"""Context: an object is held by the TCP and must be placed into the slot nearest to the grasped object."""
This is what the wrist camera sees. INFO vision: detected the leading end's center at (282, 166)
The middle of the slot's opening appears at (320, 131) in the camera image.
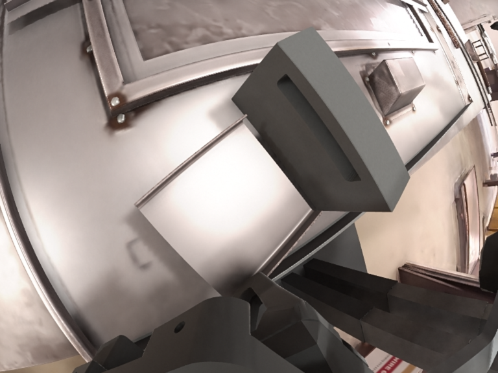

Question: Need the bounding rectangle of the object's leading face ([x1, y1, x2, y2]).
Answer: [241, 114, 320, 212]
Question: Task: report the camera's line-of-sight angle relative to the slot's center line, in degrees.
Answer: 50
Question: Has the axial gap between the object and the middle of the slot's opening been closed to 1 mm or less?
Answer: no
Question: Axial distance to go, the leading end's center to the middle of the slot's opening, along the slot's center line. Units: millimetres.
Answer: 28.4 mm
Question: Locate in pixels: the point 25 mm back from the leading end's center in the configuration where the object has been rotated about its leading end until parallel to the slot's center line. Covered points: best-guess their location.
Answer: (255, 192)
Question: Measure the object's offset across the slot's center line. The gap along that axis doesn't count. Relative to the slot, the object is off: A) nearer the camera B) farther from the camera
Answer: B
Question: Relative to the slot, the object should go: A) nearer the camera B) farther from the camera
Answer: A
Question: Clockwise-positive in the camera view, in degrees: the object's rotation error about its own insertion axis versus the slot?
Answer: -2°
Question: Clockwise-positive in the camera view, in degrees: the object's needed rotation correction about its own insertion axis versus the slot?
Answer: 2°
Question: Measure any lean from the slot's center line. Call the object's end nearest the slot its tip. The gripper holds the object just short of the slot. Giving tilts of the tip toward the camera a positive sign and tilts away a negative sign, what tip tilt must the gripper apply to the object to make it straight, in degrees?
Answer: +3°
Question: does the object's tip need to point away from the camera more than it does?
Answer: no
